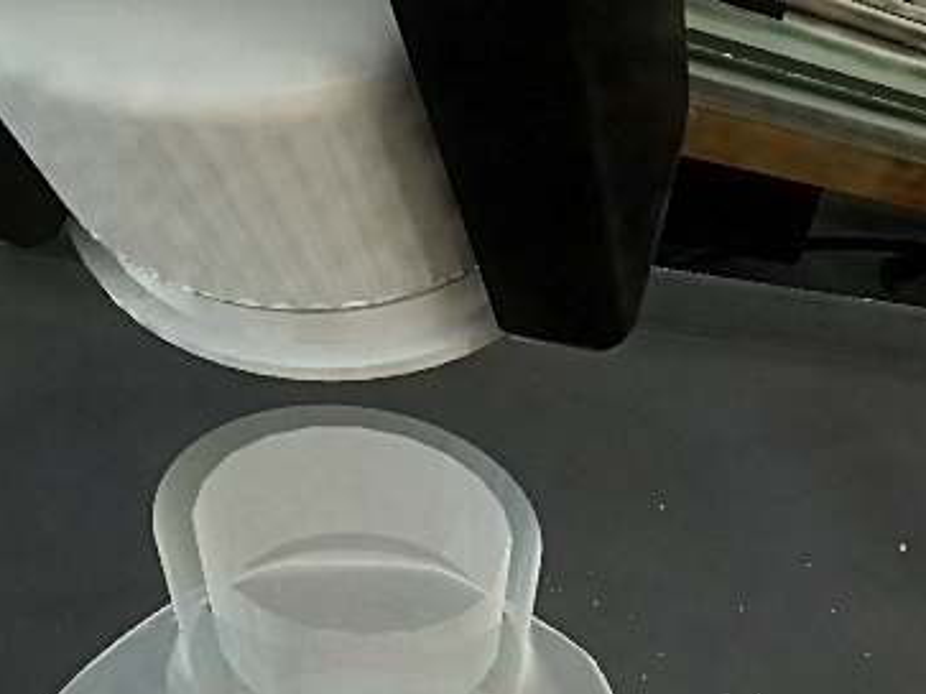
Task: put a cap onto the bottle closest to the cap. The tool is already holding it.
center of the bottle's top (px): (363, 525)
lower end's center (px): (348, 202)
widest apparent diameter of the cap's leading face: 507 px
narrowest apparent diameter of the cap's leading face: 343 px
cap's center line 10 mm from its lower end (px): (273, 37)
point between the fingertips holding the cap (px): (332, 171)
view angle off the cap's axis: 50 degrees
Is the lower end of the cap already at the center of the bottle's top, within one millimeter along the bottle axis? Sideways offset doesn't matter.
no
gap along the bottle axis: 29 mm
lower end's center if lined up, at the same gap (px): (352, 202)
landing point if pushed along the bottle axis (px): (360, 525)
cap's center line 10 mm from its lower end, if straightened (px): (341, 29)
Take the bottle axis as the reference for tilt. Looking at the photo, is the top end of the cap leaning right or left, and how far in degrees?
Left, 17°
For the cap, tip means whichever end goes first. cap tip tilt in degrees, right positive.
17
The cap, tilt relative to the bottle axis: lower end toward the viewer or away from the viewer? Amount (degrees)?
8 degrees away
